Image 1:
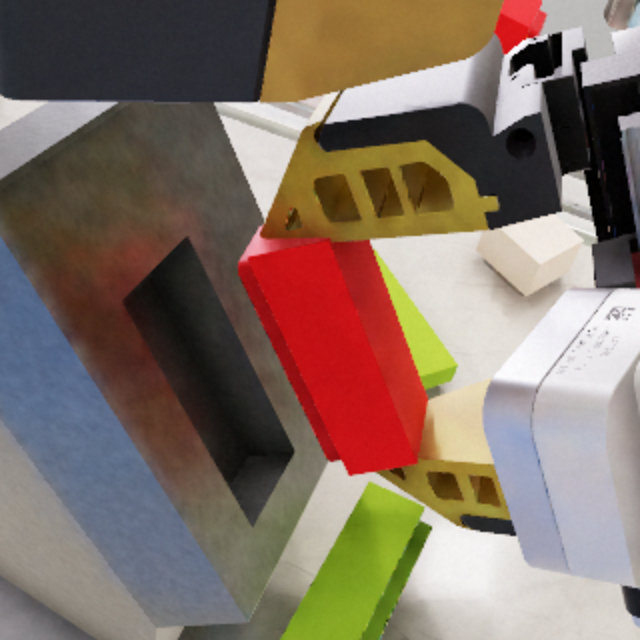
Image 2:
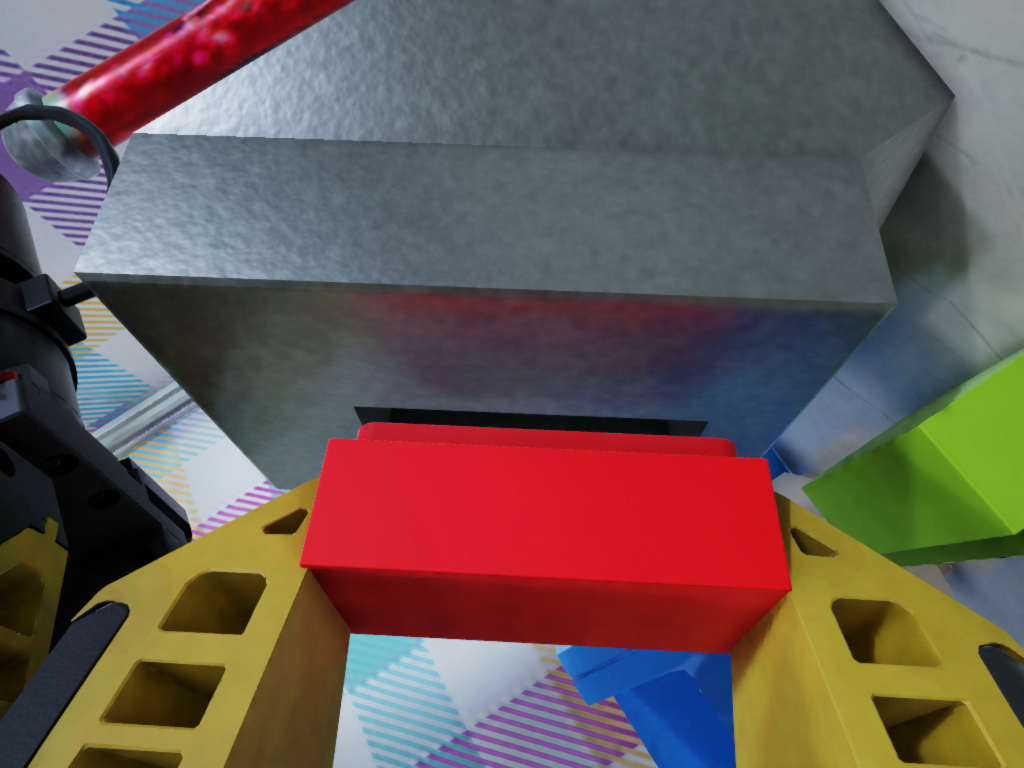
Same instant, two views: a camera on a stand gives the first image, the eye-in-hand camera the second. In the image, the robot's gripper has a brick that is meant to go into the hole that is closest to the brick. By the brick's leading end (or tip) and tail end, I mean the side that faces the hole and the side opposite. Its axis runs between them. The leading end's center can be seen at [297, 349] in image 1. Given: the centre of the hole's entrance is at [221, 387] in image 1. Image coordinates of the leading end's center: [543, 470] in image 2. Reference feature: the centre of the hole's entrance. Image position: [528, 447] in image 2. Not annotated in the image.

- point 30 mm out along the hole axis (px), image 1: [334, 374]
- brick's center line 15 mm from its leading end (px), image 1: [352, 338]
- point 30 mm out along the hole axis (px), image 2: [522, 601]
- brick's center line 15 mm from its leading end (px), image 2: [540, 556]
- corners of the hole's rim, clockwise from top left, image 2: [353, 406], [709, 421], [671, 481], [382, 468]
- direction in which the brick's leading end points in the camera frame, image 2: [0.05, -0.81, 0.58]
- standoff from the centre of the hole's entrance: 12 mm
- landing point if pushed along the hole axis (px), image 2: [544, 406]
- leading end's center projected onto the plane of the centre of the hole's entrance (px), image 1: [255, 354]

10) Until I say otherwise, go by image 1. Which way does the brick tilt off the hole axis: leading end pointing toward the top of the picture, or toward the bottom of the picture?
down

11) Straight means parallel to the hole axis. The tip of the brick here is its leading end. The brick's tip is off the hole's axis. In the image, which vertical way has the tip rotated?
Down

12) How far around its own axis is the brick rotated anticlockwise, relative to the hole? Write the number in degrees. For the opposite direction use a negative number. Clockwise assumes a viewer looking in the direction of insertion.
0

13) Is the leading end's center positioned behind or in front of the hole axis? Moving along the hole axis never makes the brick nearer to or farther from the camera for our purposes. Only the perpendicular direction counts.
behind

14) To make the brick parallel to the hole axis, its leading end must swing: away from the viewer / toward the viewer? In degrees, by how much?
7 degrees away

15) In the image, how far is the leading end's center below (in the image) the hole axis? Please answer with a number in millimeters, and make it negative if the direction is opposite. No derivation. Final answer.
-7

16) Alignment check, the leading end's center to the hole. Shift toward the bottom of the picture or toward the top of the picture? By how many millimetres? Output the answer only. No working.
7 mm down

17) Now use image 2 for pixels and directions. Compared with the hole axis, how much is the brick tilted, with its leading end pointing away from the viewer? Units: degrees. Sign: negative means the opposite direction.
8
